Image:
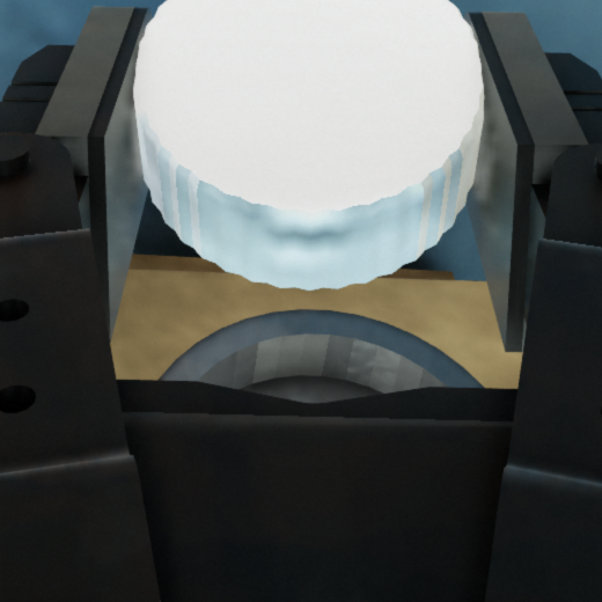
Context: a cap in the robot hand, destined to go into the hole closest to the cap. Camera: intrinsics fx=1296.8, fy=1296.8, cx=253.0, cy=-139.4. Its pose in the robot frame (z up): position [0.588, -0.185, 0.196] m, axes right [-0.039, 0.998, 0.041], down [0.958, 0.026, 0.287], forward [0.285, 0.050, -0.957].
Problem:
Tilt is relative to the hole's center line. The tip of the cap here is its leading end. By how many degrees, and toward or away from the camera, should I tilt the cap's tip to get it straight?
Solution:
12 degrees, toward the camera.
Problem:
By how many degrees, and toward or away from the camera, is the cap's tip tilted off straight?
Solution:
12 degrees, away from the camera.
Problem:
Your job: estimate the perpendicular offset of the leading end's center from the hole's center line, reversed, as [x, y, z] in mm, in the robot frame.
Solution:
[4.2, 7.4, 15.1]
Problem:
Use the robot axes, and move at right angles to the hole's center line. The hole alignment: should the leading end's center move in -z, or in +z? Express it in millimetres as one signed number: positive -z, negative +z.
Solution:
-15.1
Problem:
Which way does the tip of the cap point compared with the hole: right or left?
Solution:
Right
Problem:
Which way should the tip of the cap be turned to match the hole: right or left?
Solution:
Left
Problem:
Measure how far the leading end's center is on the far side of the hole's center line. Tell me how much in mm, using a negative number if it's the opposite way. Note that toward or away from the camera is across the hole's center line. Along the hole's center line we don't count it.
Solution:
13.6
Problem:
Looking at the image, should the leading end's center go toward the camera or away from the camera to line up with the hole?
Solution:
toward
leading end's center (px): [307, 140]
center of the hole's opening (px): [334, 477]
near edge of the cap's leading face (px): [277, 289]
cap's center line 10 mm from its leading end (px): [308, 85]
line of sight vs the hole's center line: 35°
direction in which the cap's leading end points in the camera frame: [0.02, 0.75, 0.66]
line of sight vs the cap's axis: 37°
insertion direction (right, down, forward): [-0.11, 0.86, 0.50]
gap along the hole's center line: 40.0 mm
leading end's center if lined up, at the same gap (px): [385, 245]
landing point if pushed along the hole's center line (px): [269, 366]
